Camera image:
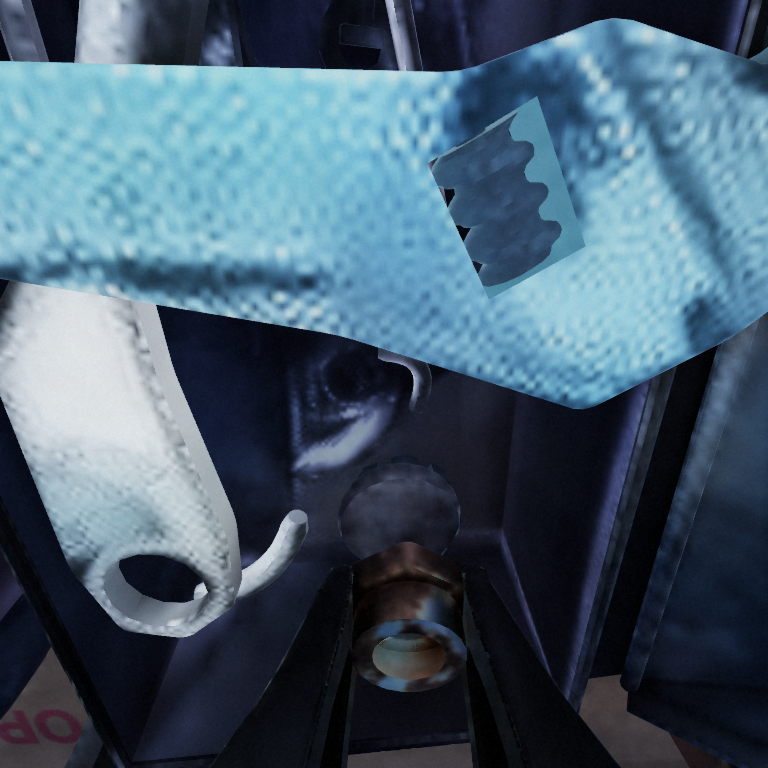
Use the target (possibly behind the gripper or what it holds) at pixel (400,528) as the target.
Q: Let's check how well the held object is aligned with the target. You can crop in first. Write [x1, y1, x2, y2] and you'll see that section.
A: [260, 460, 510, 710]
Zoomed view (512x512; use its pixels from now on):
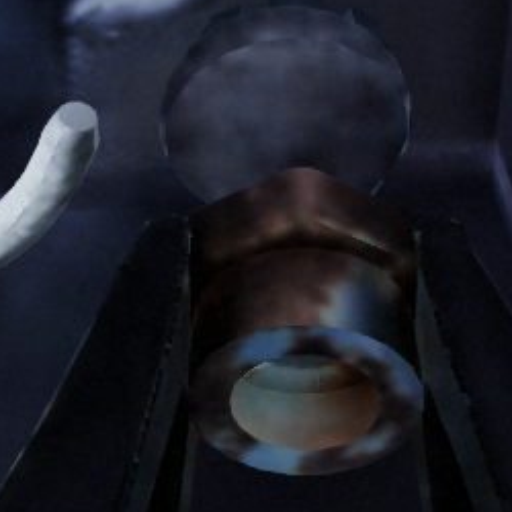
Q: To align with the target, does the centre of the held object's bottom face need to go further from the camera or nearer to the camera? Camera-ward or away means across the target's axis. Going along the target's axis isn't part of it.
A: Nearer
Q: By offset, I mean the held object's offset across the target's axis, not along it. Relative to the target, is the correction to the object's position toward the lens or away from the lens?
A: Toward the lens
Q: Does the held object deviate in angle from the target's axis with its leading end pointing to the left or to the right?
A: Right
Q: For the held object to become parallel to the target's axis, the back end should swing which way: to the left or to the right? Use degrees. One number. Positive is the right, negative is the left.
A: 4
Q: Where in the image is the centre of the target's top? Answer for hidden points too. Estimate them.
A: [287, 140]
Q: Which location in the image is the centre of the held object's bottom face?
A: [300, 256]
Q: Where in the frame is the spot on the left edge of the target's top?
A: [164, 155]
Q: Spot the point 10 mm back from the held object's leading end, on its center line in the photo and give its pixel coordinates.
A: [303, 343]
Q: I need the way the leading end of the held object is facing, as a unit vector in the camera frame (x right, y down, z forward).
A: [0.02, -0.43, 0.90]
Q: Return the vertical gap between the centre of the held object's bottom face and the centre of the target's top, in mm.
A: 15.2 mm
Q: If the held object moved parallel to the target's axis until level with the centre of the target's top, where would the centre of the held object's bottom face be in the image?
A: [288, 152]
